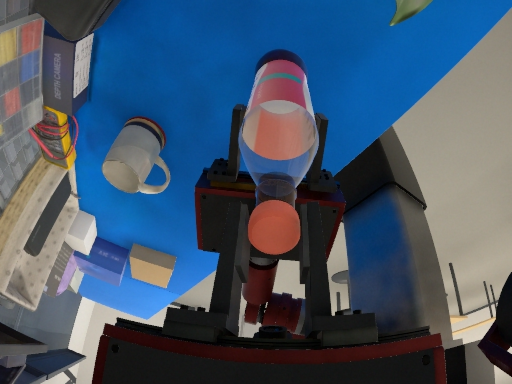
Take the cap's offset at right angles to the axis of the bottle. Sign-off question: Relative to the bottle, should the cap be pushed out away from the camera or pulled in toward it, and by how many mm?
Out away from the camera, 4.3 mm
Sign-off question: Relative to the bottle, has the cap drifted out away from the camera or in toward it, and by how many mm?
In toward the camera, 4.3 mm
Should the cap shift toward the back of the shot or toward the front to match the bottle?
Toward the back
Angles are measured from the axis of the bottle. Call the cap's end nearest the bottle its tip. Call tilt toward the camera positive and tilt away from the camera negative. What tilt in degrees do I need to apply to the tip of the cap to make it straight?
+25°
